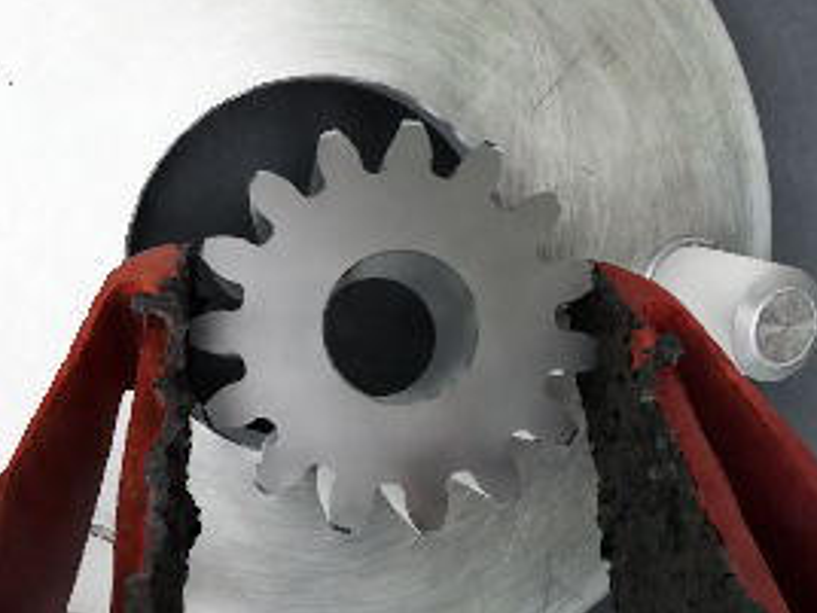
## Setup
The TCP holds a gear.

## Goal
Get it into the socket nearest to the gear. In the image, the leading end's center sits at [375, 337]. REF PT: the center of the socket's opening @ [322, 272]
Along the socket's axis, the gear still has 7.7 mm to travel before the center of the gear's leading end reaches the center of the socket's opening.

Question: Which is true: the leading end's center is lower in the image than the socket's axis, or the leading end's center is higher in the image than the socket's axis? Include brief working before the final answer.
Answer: Leading end at [375, 337], socket at [322, 272]
Gap along the axis ≈ 7.7 mm
Pushed straight in, it lands at [363, 324]
Its miss has a component of 53.4 px down in the image
Scale that way ≈ 7.46 px/mm
Offset = 53.4 / 7.46 = 7.2 mm
Answer: Lower

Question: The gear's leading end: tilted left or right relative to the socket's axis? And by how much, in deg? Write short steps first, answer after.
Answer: Leading end at [375, 337]
20 mm back along its center line: [394, 329]
If it were straight, that would be at [413, 378]
The difference has a component of 17.9 px left
At about 9.42 px/mm, that's 17.9 / 9.42 = 1.9 mm
Its rear end leans asin(1.9 / 20) = 5° that way, so its leading end points right
Answer: Right, 5°

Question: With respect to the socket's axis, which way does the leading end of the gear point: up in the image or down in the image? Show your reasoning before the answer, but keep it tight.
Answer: Leading end at [375, 337]
20 mm back along its center line: [394, 329]
If it were straight, that would be at [413, 378]
The difference has a component of 48.0 px up in the image
At about 9.24 px/mm, that's 48.0 / 9.24 = 5.2 mm
Its rear end leans asin(5.2 / 20) = 15° that way, so its leading end points down in the image
Answer: Down

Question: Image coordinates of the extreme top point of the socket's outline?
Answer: [322, 76]
